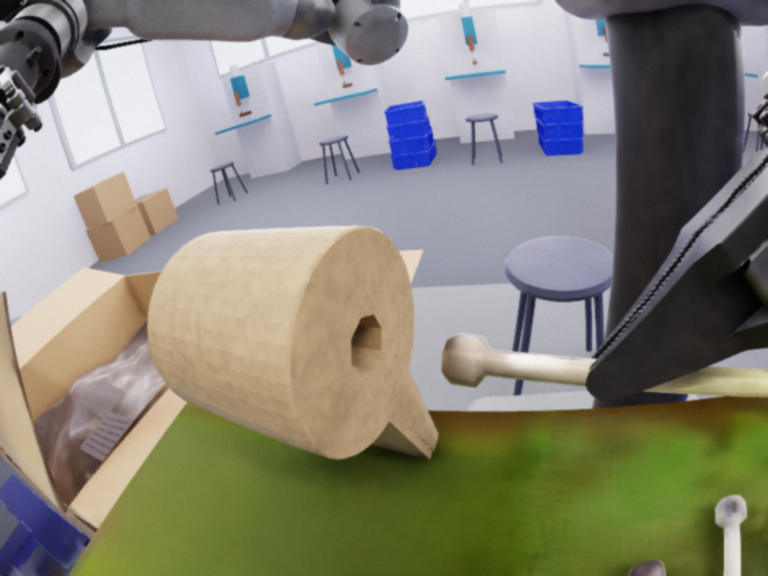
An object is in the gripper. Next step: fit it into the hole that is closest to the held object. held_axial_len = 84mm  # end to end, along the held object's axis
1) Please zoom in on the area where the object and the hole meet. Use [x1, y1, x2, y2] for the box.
[330, 160, 670, 500]
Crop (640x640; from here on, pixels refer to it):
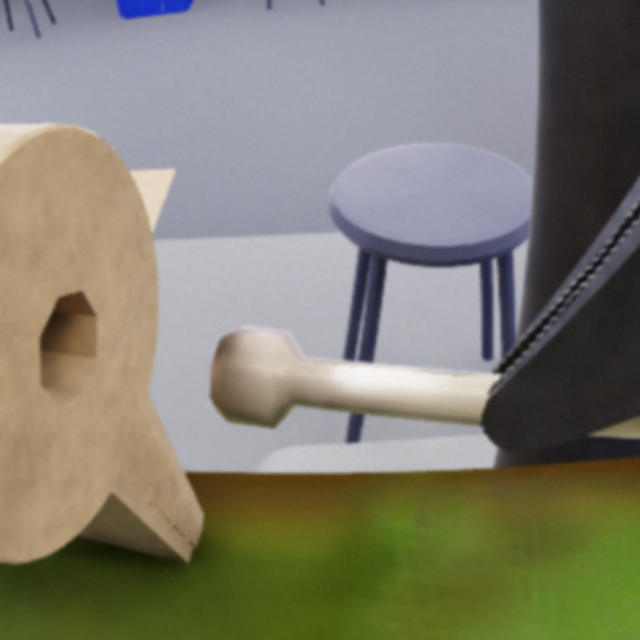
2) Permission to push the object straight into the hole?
Yes. It's lined up and straight, so push it straight in.
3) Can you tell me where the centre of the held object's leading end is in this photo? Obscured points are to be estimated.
(223, 372)
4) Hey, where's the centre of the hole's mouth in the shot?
(70, 348)
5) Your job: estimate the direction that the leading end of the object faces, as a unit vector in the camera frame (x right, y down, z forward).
[-0.87, -0.05, 0.48]
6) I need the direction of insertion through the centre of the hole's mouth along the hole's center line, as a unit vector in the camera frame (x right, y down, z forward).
[-0.88, -0.06, 0.47]
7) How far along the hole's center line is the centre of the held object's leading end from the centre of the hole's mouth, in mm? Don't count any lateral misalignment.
20.2 mm
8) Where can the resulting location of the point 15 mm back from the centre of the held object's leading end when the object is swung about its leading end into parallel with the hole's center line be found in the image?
(353, 387)
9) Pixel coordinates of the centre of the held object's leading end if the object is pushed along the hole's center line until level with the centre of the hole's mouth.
(70, 350)
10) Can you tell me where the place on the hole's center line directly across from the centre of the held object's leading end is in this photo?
(223, 369)
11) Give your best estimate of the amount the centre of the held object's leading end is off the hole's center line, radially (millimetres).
0.3
